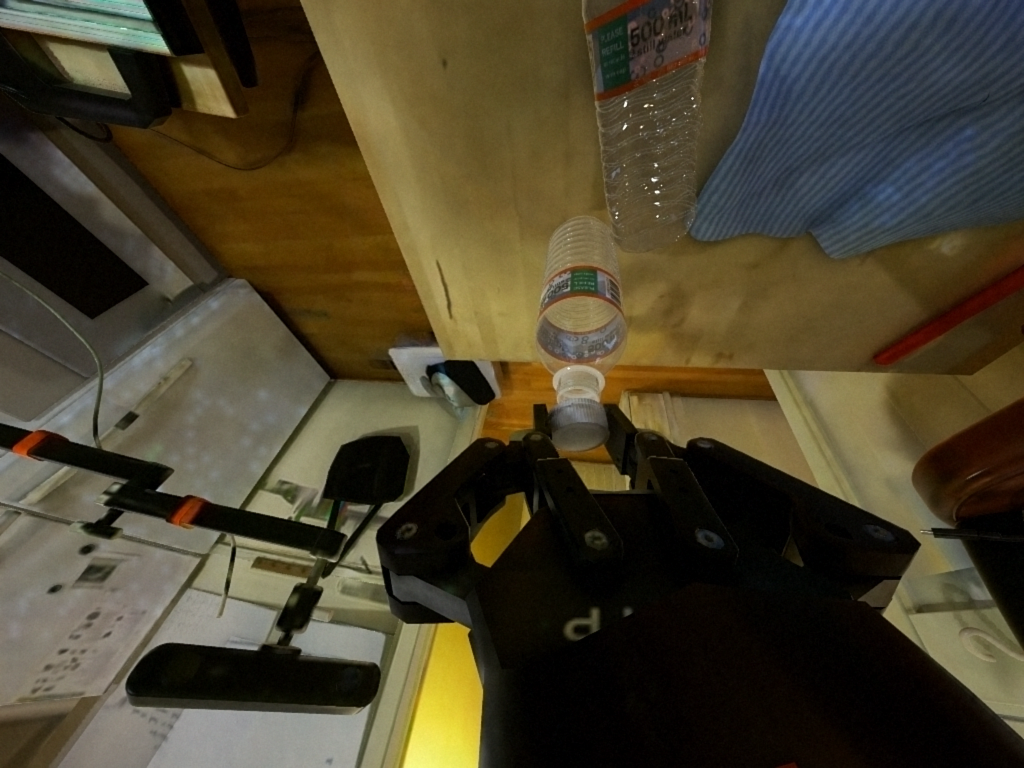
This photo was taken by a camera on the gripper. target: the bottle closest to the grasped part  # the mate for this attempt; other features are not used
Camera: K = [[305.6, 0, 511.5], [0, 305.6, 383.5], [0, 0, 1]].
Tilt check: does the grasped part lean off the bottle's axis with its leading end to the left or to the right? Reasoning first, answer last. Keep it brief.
Leading end at [575, 415]
10 mm back along its center line: [578, 430]
If it were straight, that would be at [575, 431]
The difference has a component of 3.2 px to the right
At about 1.99 px/mm, that's 3.2 / 1.99 = 1.6 mm
Its rear end leans asin(1.6 / 10) = 9° that way, so its leading end points to the left
So: left
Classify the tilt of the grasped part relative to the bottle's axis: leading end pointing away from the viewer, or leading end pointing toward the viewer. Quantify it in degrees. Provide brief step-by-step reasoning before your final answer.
Leading end at [575, 415]
10 mm back along its center line: [578, 430]
If it were straight, that would be at [575, 431]
The difference has a component of 0.1 px toward the viewer
At about 1.03 px/mm, that's 0.1 / 1.03 = 0.1 mm
Its rear end leans asin(0.1 / 10) = 1° that way, so its leading end points away from the viewer
So: 1 degree away
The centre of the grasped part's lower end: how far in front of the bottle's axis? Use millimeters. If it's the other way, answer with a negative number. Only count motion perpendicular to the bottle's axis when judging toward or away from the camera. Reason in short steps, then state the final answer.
Leading end at [575, 415], bottle at [577, 400]
Gap along the axis ≈ 18.1 mm
Pushed straight on, it lands at [576, 389]
Its miss has a component of 11.9 px toward the viewer
Scale that way ≈ 1.06 px/mm
Offset = 11.9 / 1.06 = 11.2 mm
So: 11.2
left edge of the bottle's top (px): [556, 400]
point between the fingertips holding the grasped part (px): [573, 419]
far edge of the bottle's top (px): [577, 413]
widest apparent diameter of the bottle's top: 43 px
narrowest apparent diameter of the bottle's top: 25 px
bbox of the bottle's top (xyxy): [556, 387, 599, 412]
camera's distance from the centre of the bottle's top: 18.8 cm
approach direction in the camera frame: [0.16, -0.76, 0.63]
